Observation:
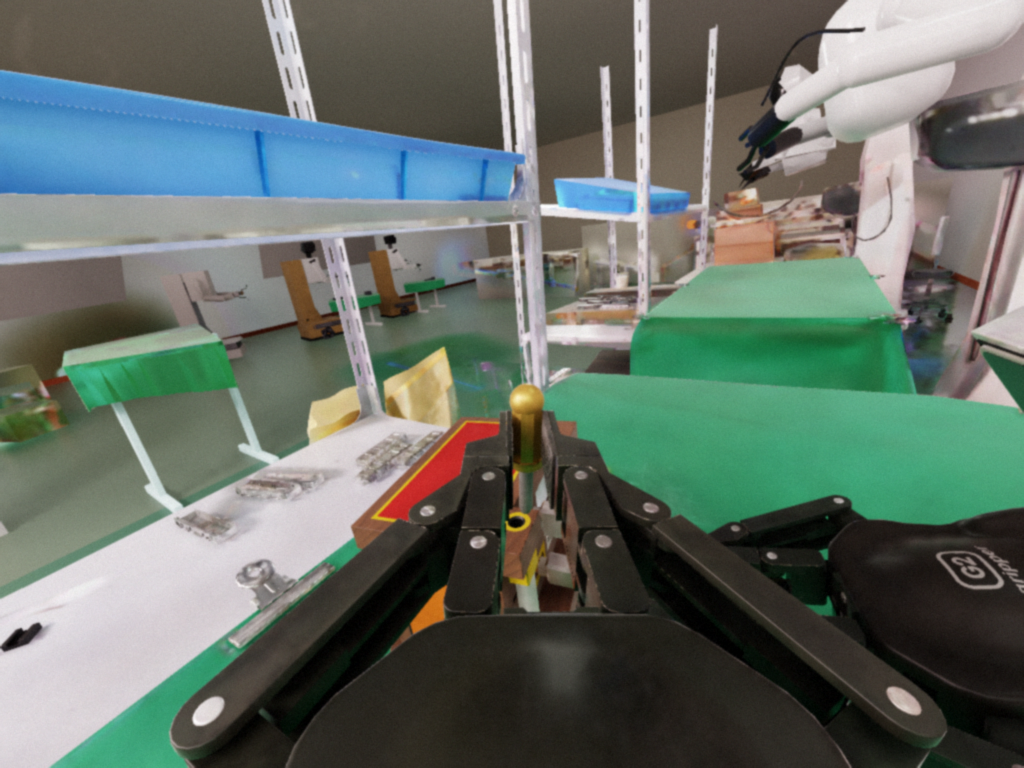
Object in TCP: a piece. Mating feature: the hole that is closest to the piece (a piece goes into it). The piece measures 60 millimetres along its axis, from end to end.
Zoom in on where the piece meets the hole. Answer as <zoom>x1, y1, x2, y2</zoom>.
<zoom>470, 450, 570, 550</zoom>
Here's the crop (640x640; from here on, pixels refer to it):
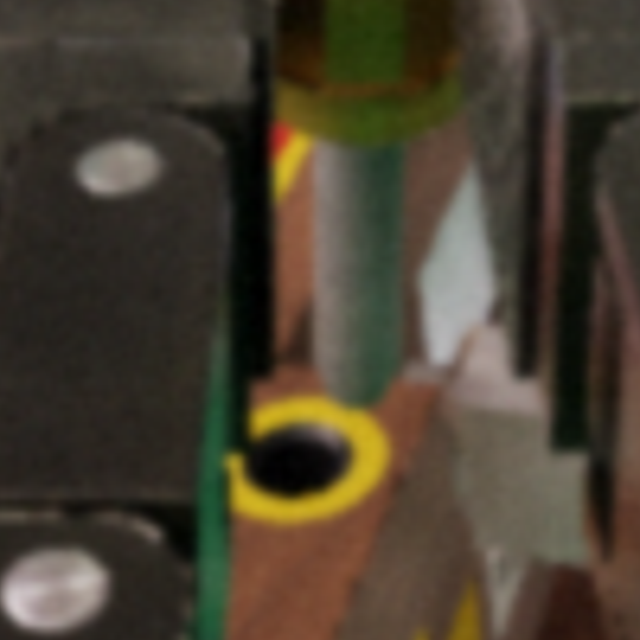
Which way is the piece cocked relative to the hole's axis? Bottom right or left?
Left
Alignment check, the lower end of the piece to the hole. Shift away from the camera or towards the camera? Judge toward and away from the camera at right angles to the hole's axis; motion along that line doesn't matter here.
Away
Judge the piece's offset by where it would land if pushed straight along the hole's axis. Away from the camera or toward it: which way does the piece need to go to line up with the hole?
away
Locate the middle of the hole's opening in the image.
[297, 458]
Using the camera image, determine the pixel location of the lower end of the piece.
[356, 393]
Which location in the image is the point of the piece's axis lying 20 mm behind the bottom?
[359, 143]
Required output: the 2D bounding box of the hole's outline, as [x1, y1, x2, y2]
[248, 424, 347, 493]
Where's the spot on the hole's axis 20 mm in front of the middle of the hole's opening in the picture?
[264, 223]
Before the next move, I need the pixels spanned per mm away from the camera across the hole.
9.3
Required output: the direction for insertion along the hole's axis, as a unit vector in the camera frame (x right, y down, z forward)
[0.12, 0.93, 0.34]
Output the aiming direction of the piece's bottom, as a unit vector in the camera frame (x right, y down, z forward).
[0.00, 0.94, 0.33]
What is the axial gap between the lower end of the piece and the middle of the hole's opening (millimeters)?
8
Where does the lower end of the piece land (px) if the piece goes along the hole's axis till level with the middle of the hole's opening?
[367, 483]
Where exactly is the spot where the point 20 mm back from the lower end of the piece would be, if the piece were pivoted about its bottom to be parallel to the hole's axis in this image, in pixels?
[324, 147]
